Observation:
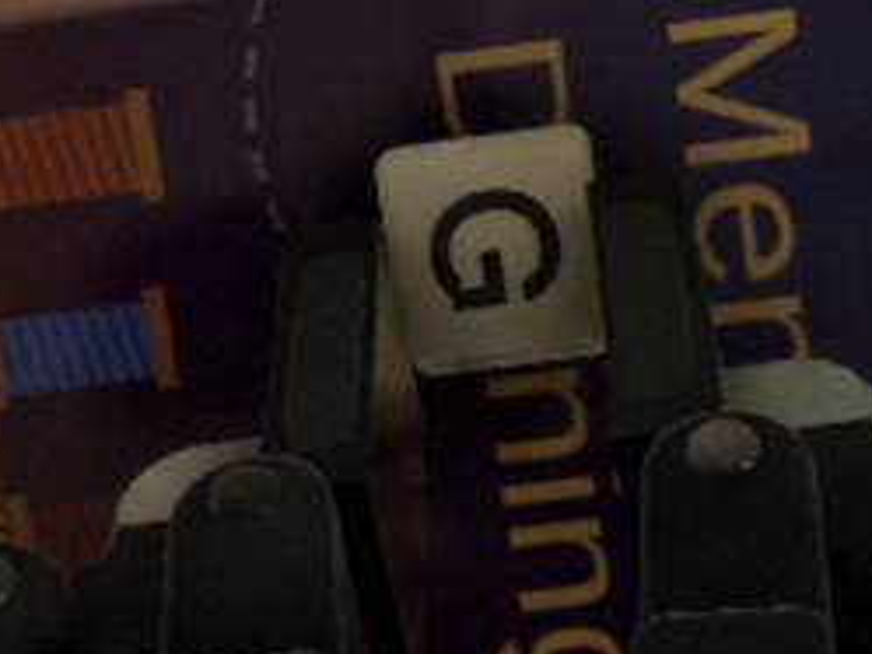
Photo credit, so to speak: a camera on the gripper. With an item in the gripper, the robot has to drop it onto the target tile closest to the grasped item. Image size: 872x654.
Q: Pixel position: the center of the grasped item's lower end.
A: (496, 240)
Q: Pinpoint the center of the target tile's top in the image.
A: (502, 269)
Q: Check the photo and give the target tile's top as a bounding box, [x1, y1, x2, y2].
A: [383, 155, 619, 382]
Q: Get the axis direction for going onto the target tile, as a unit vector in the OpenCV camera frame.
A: [0.04, -0.16, 0.99]
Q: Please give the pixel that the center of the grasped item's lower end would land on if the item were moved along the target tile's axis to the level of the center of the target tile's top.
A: (497, 225)
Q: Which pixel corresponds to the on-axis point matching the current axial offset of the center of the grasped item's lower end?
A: (500, 286)
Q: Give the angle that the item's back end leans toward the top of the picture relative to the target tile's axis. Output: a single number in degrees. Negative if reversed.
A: 6
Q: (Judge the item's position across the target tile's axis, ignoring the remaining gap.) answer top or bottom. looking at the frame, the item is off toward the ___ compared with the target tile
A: top
